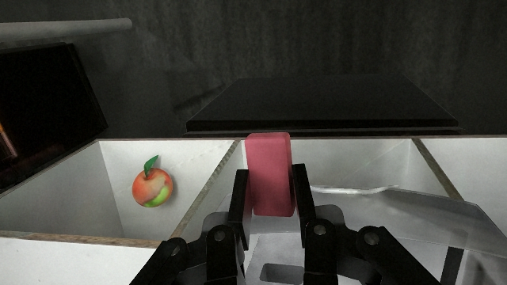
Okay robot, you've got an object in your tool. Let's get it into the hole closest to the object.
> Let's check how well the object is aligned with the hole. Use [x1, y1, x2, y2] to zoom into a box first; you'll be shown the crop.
[130, 45, 370, 285]
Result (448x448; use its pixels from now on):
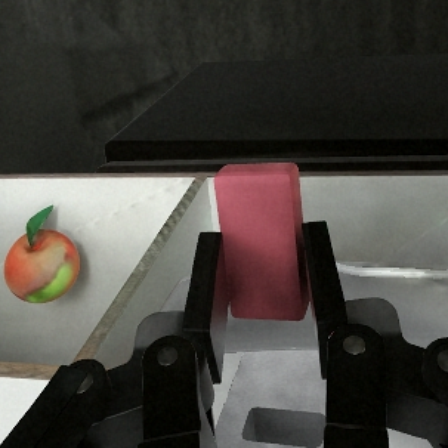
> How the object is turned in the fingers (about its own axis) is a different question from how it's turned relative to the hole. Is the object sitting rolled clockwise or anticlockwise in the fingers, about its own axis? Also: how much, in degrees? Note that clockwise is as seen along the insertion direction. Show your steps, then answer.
Across its leading end, its midline runs from (235, 310) to (307, 313)
Square in the fingers, that would run from (234, 314) to (308, 309)
So it's rolled about 12° clockwise
So: Clockwise, 12 degrees
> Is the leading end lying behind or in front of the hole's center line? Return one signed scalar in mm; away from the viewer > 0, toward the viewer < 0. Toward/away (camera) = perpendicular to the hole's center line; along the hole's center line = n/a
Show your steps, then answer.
Leading end at (271, 311), hole at (284, 426)
Gap along the axis ≈ 36.5 mm
Pushed straight in, it lands at (281, 411)
Its miss has a component of 15.6 px away from the viewer
Scale that way ≈ 2.36 px/mm
Offset = 15.6 / 2.36 = 6.6 mm
So: +6.6
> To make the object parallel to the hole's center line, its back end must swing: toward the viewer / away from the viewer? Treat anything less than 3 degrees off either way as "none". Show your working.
If it were straight, the object would be seen about 57° from end-on
It's seen about 61° from end-on
Its back end leans 61 - 57 = 4° away from the viewer, so its leading end points toward the viewer
So: Toward
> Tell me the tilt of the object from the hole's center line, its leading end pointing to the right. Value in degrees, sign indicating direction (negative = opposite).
0
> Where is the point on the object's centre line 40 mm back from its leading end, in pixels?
(256, 181)
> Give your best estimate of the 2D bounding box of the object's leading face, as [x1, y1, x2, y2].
[230, 301, 310, 323]
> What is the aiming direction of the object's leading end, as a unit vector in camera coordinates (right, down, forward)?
[0.12, 0.95, 0.29]
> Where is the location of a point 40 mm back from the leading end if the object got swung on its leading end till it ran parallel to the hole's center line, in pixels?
(257, 185)
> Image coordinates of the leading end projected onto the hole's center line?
(273, 325)
